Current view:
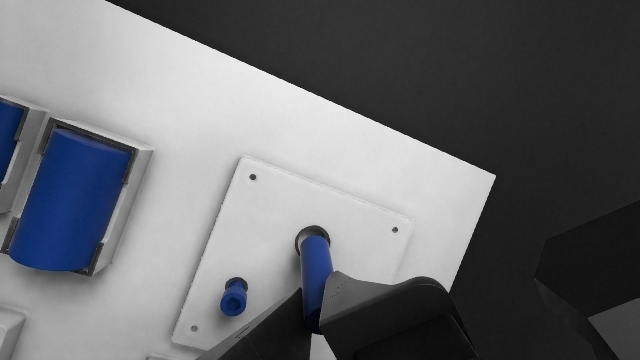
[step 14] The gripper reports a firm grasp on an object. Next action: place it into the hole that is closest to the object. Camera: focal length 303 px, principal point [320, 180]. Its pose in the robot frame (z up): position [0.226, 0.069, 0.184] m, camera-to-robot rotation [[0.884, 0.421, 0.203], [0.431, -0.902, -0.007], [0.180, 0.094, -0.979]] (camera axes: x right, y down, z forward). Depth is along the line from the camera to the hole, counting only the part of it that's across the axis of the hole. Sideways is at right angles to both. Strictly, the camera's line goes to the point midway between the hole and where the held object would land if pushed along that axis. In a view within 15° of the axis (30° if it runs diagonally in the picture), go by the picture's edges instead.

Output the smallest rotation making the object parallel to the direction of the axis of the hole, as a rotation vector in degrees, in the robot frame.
[-20, -5, 0]
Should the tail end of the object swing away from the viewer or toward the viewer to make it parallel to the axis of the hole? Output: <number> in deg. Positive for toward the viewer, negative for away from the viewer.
15.9
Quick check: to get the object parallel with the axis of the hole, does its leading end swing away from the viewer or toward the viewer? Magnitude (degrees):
Away, 15.9°
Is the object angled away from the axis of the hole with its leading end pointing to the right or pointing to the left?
Right
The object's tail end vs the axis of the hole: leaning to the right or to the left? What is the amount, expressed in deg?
Left, 12.6°
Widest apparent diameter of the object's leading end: 29 px
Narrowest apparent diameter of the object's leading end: 23 px
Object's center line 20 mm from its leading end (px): [317, 272]
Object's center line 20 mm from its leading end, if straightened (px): [320, 259]
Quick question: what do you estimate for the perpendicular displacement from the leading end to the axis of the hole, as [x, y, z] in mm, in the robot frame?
[0.4, 0.0, 0.0]
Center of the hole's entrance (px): [312, 243]
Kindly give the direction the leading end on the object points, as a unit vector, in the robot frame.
[-0.08, 0.34, -0.94]
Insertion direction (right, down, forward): [-0.18, -0.09, 0.98]
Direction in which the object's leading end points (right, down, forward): [-0.10, -0.42, 0.90]
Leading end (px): [314, 247]
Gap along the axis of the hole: 8 mm
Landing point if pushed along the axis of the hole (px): [312, 242]
